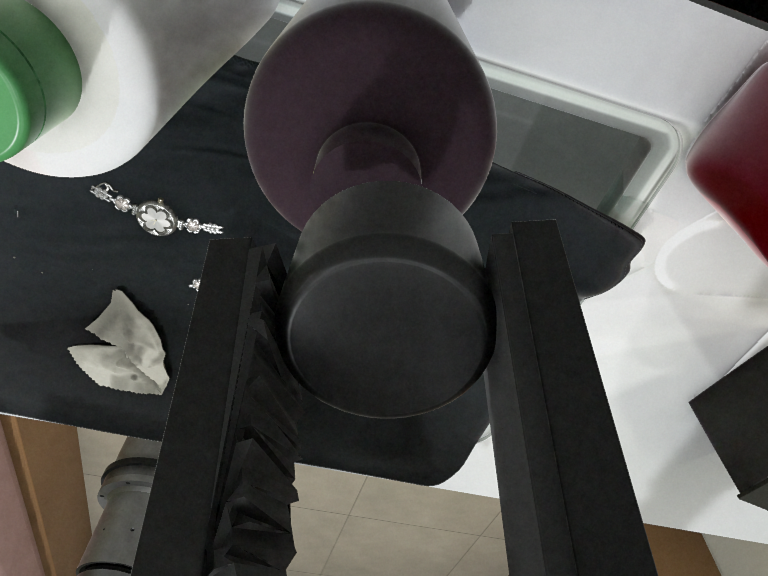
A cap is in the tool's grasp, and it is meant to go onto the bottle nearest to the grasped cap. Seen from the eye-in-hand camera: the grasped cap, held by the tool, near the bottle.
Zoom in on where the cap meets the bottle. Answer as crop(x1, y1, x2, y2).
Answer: crop(200, 70, 550, 420)
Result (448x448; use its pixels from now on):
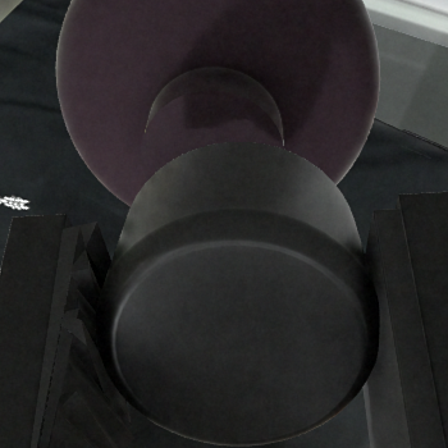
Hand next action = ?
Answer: Swing the cap's rear end 6° to the far side, pivoting on its leading end. Move the cap 5.1 mm left and 0.6 mm to the far side. Then push it straight on.
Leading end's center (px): (239, 252)
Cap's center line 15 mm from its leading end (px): (238, 310)
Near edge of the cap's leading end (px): (247, 140)
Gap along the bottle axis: 28.8 mm
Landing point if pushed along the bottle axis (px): (241, 158)
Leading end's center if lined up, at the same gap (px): (205, 253)
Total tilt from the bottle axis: 6°
